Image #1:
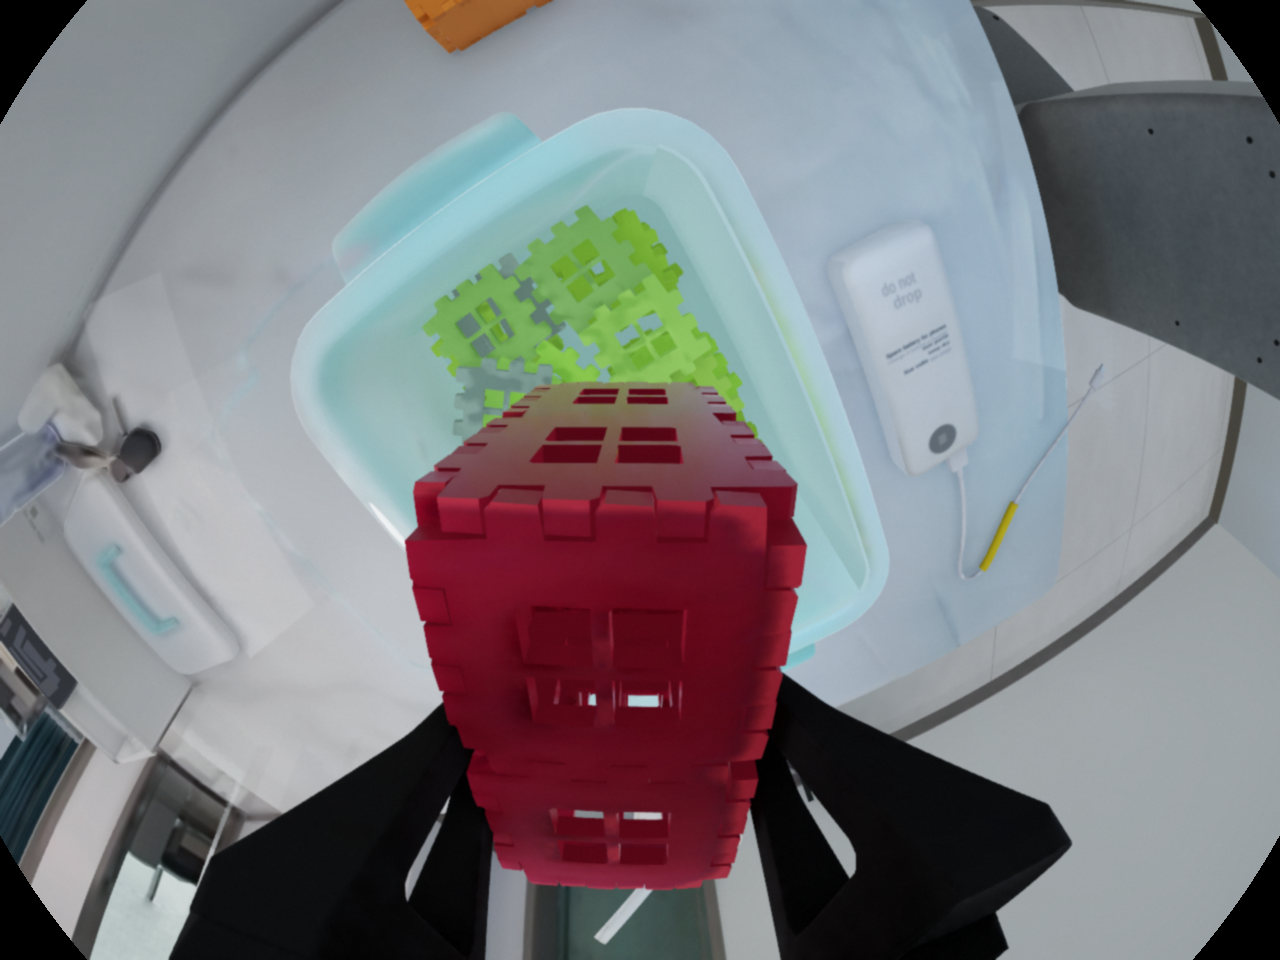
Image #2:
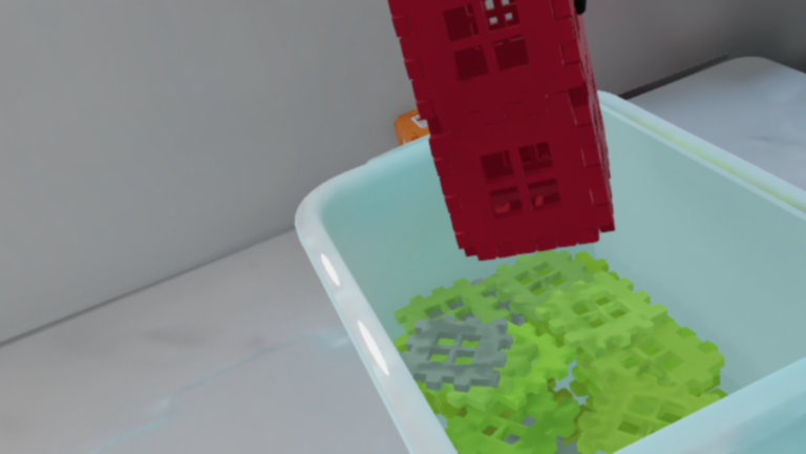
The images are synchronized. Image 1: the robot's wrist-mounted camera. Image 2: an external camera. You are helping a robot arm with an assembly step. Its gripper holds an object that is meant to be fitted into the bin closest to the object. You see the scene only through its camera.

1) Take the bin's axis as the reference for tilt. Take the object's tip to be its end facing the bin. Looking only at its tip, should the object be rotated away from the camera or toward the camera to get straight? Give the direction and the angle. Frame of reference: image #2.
Away from the camera, 10°
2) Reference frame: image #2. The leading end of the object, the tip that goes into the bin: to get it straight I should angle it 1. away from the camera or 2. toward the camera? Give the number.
1
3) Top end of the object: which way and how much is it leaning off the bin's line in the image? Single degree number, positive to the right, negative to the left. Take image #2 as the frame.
-3°
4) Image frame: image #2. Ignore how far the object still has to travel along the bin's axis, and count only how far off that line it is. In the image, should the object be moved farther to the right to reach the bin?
No
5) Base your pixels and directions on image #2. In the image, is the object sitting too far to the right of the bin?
Yes
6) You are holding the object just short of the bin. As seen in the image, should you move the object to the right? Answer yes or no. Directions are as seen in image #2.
No
